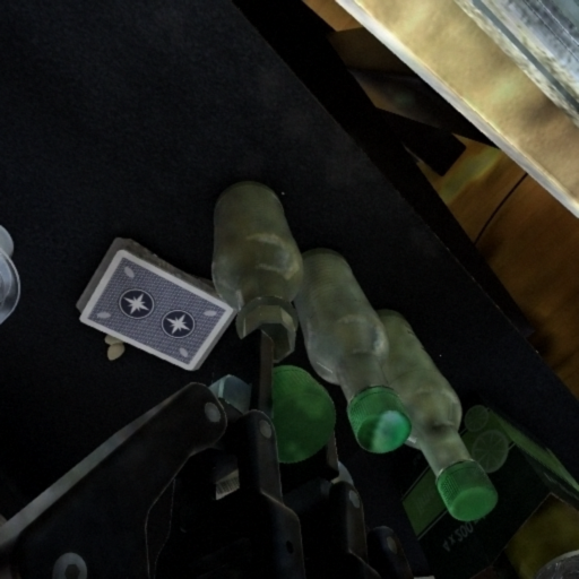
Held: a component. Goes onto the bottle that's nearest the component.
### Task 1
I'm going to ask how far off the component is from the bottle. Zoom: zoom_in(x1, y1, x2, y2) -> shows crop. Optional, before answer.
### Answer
zoom_in(170, 270, 370, 470)
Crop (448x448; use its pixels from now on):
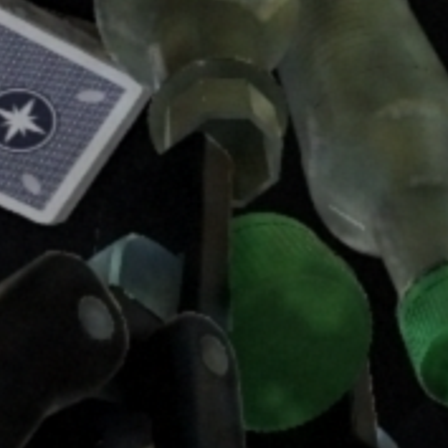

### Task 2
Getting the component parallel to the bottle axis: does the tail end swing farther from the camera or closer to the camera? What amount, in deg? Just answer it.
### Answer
farther, 7 deg

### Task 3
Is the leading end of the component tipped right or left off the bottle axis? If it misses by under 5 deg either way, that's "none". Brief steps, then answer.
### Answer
Leading end at (248, 294)
10 mm back along its center line: (273, 329)
If it were straight, that would be at (256, 341)
The difference has a component of 19.2 px right
At about 7.25 px/mm, that's 19.2 / 7.25 = 2.6 mm
Its tail end leans asin(2.6 / 10) = 15° that way, so its leading end points left
So: left
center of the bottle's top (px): (225, 159)
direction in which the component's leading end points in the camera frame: [-0.37, -0.28, 0.89]
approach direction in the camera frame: [-0.13, -0.44, 0.89]
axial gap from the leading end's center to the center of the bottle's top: 36.8 mm
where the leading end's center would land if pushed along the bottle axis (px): (224, 159)
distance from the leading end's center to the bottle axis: 0.1 mm
